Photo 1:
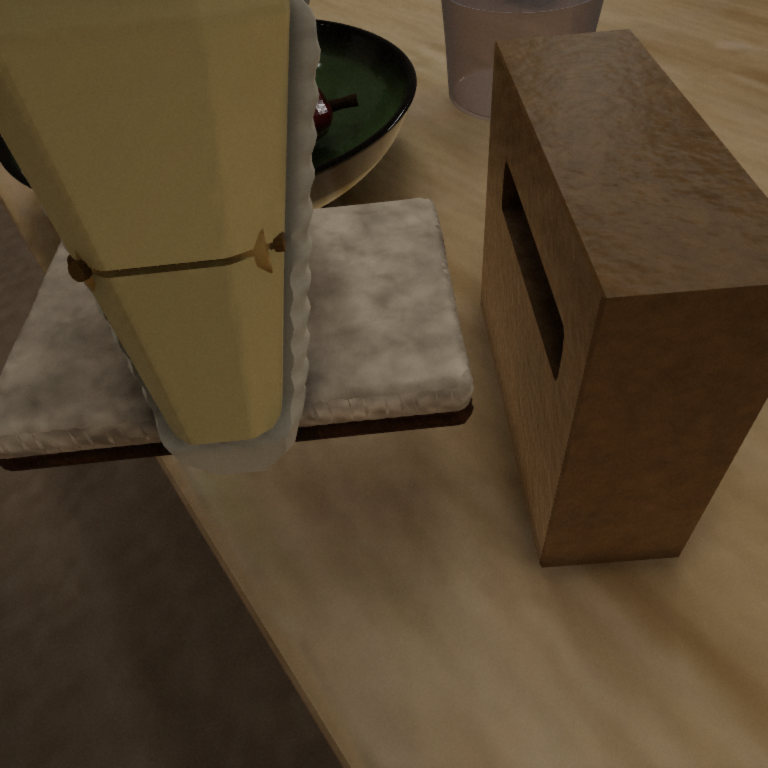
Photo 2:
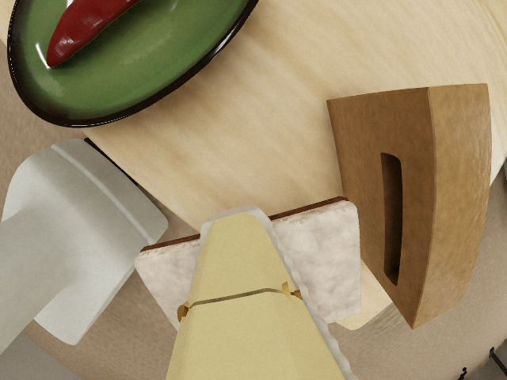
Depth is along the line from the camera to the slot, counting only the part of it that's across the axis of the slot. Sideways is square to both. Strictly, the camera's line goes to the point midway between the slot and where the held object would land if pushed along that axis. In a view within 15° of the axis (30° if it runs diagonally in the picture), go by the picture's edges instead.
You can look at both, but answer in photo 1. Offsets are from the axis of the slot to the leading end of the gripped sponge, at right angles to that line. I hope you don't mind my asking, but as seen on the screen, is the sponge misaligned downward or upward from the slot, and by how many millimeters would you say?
Downward, 7.9 mm
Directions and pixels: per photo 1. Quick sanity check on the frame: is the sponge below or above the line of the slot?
Below
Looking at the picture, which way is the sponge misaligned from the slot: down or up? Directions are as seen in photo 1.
Down
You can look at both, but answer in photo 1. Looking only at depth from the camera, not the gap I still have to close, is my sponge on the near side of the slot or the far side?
It's on the near side.
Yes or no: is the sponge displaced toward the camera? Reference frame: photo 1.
Yes
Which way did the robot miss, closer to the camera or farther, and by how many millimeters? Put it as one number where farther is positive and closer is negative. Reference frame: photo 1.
-10.2 mm
